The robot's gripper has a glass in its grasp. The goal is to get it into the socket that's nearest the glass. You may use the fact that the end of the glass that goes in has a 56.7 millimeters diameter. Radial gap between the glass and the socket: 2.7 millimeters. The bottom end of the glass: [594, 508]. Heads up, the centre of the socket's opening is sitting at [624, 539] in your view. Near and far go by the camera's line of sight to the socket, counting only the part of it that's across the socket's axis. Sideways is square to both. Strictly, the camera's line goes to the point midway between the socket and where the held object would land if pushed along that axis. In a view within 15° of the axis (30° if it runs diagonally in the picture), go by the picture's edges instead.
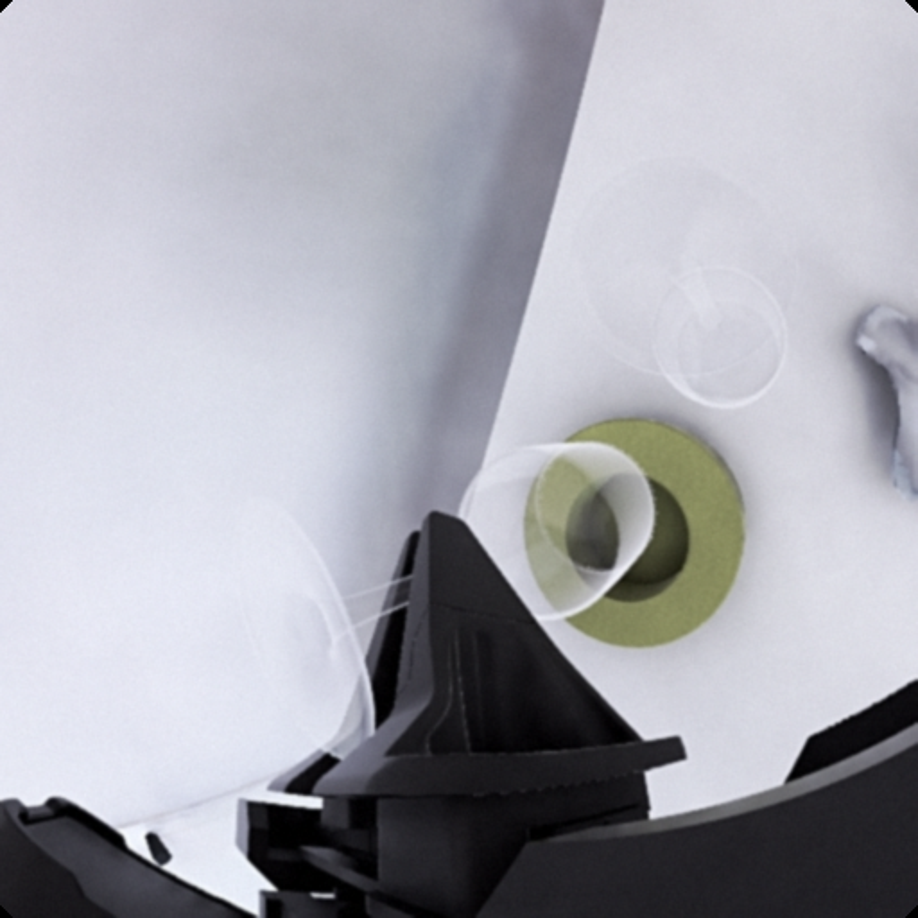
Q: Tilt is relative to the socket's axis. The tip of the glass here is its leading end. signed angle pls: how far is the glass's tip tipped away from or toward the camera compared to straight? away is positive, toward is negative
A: -5°
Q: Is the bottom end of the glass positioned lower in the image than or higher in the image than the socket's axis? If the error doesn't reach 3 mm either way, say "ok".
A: higher
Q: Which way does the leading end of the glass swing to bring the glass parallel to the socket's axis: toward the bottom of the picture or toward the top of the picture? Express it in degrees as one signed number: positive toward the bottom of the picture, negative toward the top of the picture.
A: 2
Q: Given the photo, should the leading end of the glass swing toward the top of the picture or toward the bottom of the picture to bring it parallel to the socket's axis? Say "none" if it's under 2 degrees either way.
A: none
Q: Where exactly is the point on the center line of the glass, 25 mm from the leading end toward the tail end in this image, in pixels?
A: [563, 522]
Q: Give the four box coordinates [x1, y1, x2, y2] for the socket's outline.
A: [565, 472, 688, 602]
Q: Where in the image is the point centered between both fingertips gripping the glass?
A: [437, 529]
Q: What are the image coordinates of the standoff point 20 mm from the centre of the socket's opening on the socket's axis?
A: [610, 548]
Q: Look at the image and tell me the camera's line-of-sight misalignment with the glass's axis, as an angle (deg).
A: 29
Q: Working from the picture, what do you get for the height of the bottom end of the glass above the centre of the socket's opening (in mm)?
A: 29.9
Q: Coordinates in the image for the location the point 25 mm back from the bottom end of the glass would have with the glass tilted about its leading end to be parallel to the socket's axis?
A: [568, 518]
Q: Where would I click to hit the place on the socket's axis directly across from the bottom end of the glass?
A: [601, 554]
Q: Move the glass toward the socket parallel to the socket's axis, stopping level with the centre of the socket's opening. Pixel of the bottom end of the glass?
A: [617, 498]
